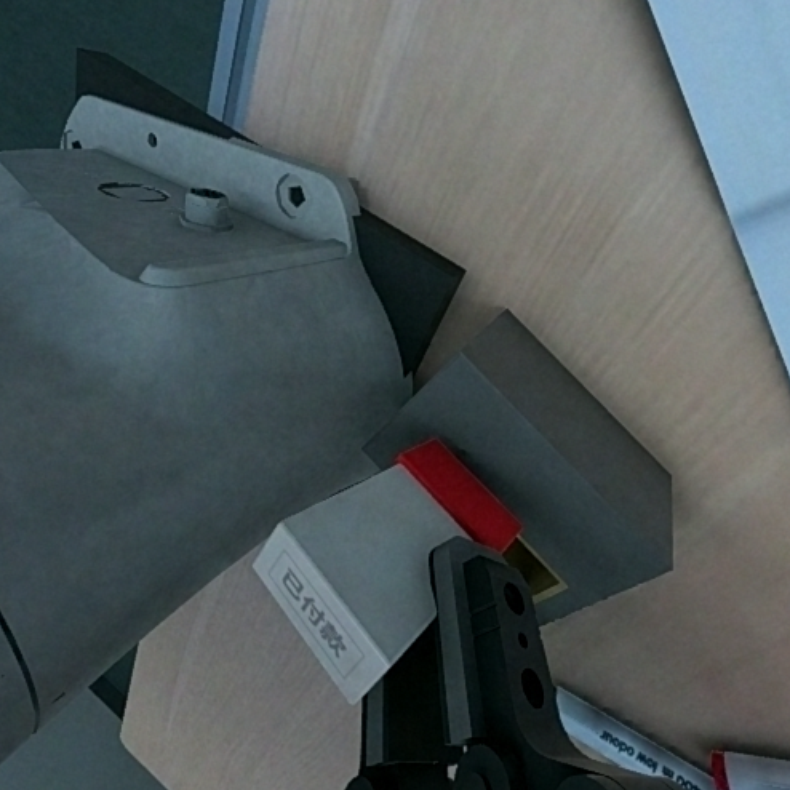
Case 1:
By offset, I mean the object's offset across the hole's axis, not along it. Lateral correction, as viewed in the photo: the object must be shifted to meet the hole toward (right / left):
Right
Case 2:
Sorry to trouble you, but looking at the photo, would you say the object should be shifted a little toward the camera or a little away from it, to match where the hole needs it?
away
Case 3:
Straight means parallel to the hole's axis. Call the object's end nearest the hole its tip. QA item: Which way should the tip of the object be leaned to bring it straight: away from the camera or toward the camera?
The tip should be leaned 12° toward the camera.
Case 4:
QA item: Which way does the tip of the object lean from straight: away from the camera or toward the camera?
The tip leans 12° away from the camera.
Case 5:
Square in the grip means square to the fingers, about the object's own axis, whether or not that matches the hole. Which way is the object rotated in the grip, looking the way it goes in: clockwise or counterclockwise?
counterclockwise
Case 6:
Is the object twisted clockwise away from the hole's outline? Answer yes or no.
No
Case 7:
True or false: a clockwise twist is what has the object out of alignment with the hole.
False
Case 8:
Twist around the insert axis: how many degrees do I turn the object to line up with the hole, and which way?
11°, clockwise
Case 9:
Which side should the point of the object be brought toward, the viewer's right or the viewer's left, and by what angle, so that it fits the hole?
The viewer's left, 10°
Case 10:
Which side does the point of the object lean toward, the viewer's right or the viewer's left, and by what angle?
The viewer's right, 10°
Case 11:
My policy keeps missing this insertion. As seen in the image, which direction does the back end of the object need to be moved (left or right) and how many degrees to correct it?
Right, 10 degrees
